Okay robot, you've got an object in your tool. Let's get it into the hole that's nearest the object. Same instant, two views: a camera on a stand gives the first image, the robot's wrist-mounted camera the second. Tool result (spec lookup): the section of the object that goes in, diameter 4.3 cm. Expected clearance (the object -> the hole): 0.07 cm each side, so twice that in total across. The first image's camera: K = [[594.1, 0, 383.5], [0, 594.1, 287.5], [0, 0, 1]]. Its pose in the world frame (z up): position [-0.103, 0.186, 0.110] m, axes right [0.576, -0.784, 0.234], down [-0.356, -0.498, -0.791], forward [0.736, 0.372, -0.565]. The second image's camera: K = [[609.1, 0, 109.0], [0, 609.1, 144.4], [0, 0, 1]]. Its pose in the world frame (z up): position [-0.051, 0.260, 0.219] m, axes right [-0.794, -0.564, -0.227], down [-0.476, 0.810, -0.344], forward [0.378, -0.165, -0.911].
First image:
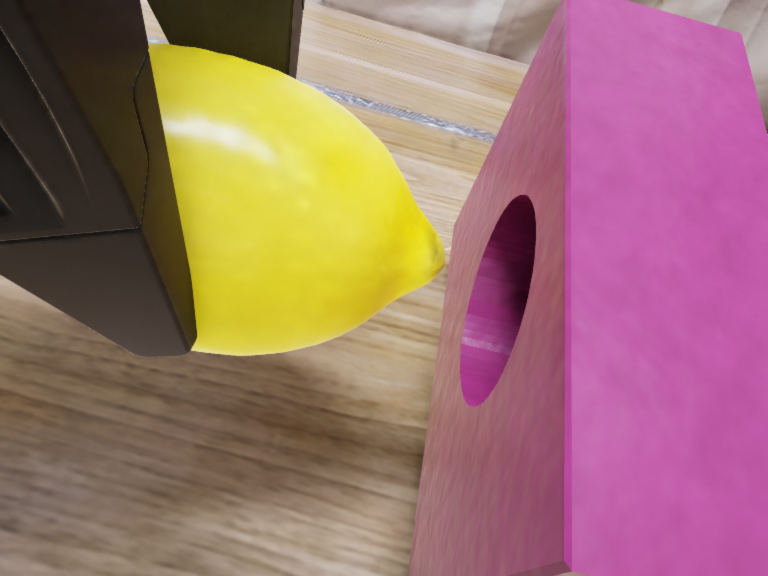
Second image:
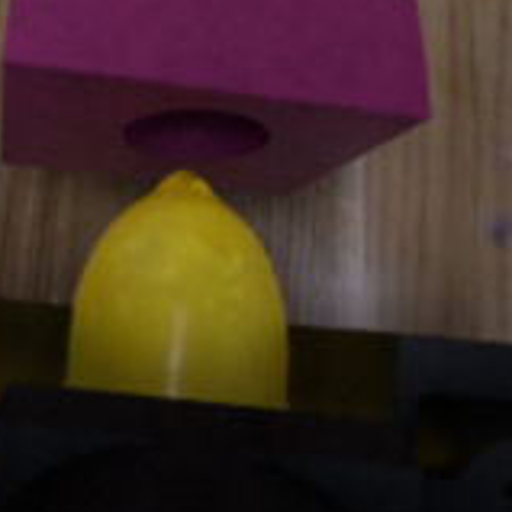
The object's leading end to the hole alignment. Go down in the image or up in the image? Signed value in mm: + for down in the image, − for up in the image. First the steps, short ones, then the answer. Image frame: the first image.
Leading end at (445, 262), hole at (493, 300)
Gap along the axis ≈ 11.6 mm
Pushed straight in, it lands at (499, 276)
Its miss has a component of 24.6 px up in the image
Scale that way ≈ 4.87 px/mm
Offset = 24.6 / 4.87 = 5.1 mm
Answer: +5.1
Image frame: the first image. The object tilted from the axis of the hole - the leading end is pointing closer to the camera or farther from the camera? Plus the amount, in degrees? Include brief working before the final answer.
Leading end at (445, 262)
50 mm back along its center line: (204, 204)
If it were straight, that would be at (202, 202)
The difference has a component of 2.4 px farther from the camera
At about 1.3 px/mm, that's 2.4 / 1.3 = 1.8 mm
Its tail end leans asin(1.8 / 50) = 2° that way, so its leading end points closer to the camera
Answer: 2° closer
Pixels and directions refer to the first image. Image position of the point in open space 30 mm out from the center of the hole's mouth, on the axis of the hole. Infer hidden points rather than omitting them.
(351, 265)
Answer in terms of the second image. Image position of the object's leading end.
(184, 170)
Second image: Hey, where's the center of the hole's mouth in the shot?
(195, 138)
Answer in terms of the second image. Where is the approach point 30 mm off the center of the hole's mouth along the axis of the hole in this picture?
(193, 235)
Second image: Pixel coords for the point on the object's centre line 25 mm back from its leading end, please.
(180, 255)
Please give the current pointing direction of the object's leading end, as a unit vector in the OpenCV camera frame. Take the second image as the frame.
[0.08, -0.95, 0.31]
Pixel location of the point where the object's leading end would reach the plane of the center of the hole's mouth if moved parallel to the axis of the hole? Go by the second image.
(185, 133)
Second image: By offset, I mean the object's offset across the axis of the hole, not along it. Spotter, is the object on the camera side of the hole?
Yes
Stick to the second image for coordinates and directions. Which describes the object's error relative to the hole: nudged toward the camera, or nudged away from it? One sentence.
It's nudged toward the camera.
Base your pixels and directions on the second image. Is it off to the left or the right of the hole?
left
